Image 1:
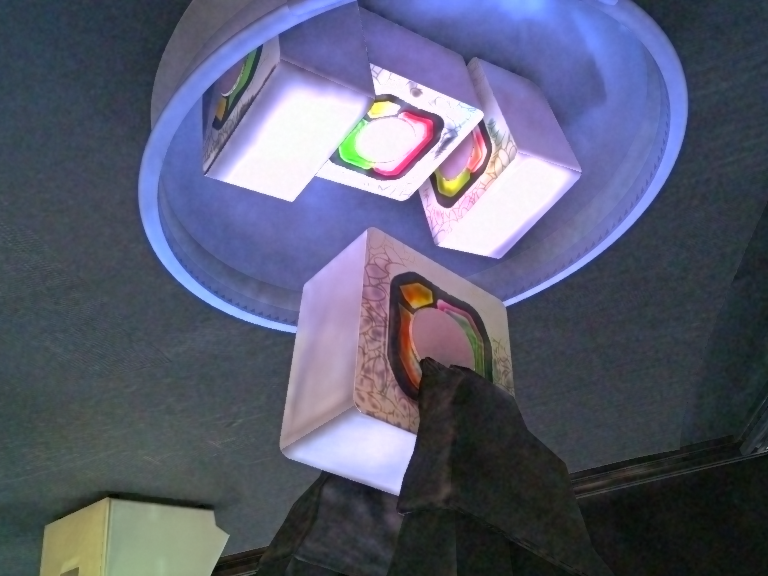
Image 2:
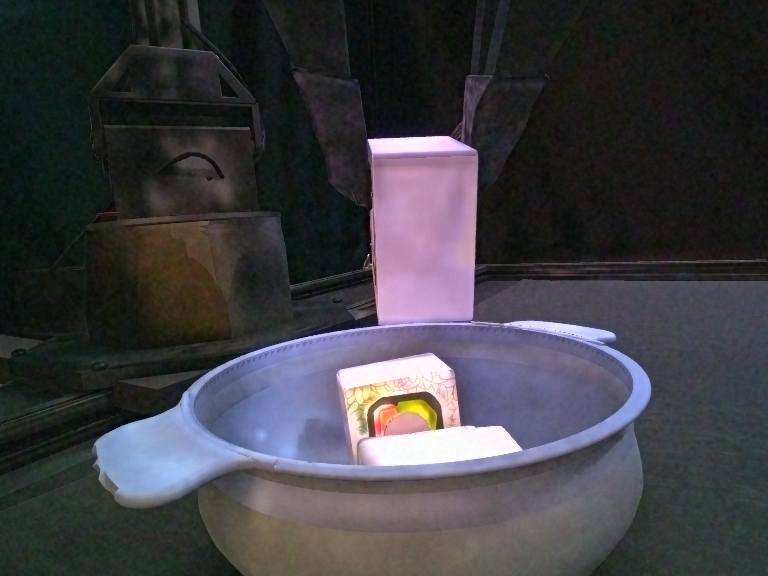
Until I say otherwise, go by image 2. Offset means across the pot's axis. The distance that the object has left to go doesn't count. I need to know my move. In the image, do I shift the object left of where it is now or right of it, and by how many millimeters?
Left of it, 4 mm
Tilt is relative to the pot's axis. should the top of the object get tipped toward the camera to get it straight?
no
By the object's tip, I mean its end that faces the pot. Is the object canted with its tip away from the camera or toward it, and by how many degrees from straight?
Tip away from the camera, 13°
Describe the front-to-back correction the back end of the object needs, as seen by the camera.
Leaning away from the camera
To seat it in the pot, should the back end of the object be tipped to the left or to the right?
left
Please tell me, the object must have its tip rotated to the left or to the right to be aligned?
To the right.
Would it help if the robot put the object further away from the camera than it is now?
Yes
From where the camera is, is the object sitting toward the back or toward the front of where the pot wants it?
front
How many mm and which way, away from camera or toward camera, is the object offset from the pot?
6 mm toward the camera.
